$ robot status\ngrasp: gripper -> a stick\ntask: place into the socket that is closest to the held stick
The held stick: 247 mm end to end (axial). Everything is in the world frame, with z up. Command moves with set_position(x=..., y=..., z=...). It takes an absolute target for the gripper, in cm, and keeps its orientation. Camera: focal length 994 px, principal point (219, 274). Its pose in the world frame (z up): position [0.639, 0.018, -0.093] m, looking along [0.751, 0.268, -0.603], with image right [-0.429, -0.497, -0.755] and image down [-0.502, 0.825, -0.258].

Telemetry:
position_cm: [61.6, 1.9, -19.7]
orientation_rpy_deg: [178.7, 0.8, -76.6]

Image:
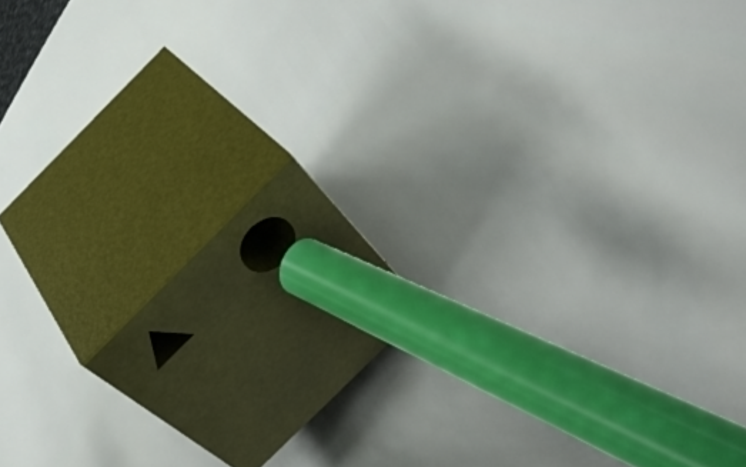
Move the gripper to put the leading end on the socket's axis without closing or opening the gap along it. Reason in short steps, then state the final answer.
Now at [61.6, 1.9, -19.7]
Move by [0.0, 0.2, -0.1]
x: 61.6 + 0.0 = 61.6
y: 1.9 + 0.2 = 2.1
z: -19.7 - 0.1 = -19.8
=> set_position(x=61.6, y=2.1, z=-19.8)

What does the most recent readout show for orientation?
[178.7, 0.8, -76.6]

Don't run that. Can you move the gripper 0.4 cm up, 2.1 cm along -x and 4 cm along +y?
set_position(x=59.5, y=5.9, z=-19.3)
